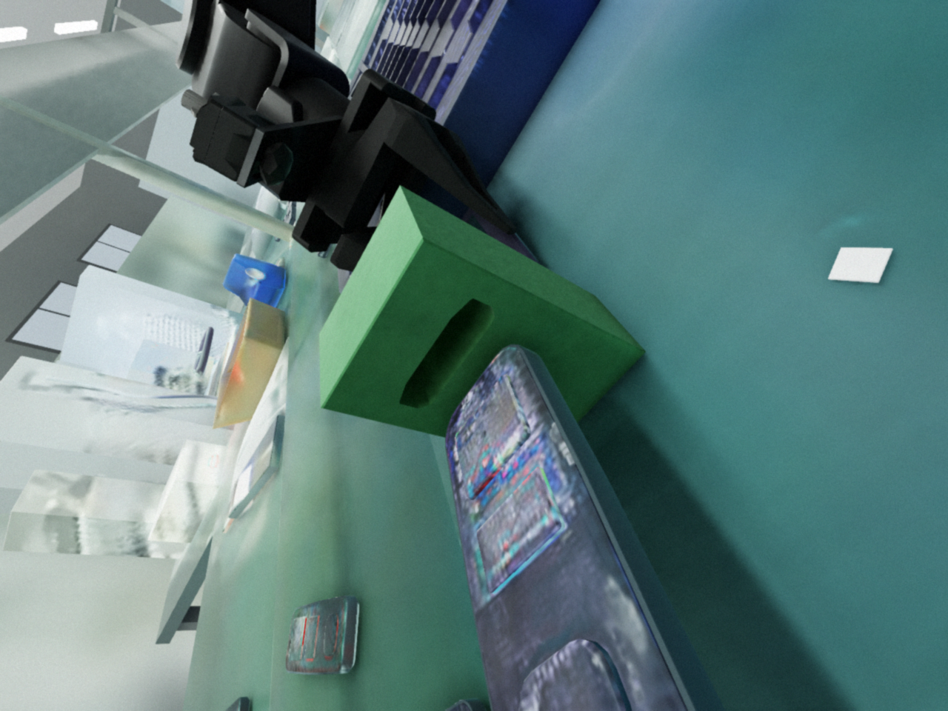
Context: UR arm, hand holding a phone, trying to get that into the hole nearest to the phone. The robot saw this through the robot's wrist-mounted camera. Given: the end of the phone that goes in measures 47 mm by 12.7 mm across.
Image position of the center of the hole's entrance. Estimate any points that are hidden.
(445, 358)

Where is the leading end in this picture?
(485, 385)

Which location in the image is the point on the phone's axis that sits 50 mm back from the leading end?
(524, 507)

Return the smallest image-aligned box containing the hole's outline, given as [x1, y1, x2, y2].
[400, 299, 493, 408]

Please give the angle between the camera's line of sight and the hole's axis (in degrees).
41°

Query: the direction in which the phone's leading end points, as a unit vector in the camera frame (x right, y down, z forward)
[-0.18, -0.58, 0.79]

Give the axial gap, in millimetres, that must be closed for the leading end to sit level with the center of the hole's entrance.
8 mm

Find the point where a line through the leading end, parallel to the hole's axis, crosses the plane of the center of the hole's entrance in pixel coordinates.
(478, 371)

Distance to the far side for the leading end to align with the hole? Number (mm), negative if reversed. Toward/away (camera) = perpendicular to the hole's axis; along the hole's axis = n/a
-12

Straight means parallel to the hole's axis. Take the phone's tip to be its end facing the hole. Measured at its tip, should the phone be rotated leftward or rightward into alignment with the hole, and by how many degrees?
Leftward, 4°

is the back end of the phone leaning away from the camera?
no

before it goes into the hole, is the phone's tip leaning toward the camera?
no

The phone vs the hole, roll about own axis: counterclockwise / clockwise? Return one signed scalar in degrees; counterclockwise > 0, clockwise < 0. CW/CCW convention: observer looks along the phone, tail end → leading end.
1

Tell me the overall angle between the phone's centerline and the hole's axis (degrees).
6°
